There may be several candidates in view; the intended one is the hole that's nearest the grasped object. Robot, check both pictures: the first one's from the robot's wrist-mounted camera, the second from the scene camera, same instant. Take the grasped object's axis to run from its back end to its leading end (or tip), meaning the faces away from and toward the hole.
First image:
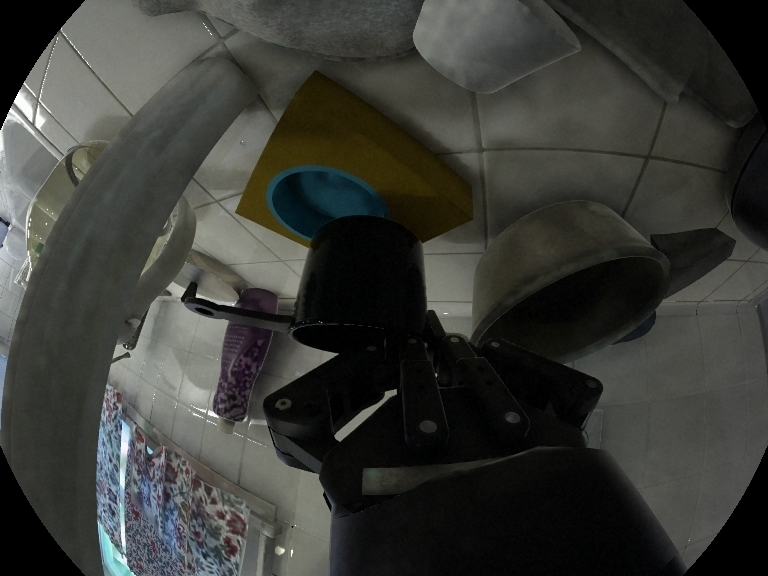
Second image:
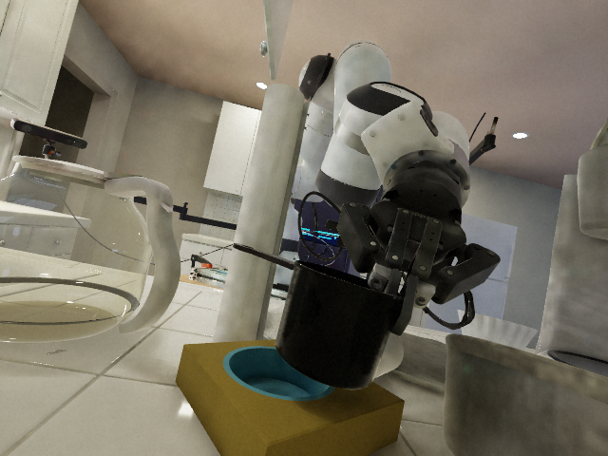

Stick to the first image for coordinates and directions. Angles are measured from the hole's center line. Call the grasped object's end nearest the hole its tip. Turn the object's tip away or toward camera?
toward
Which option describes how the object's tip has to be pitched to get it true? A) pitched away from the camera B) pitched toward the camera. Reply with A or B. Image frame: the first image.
B
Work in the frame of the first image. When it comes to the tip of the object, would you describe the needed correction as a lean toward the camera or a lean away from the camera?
Toward
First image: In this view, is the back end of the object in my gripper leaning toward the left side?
No
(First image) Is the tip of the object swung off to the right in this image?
No.
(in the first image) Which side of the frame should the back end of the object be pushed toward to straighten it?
Left
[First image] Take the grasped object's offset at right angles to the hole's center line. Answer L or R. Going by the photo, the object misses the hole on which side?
R
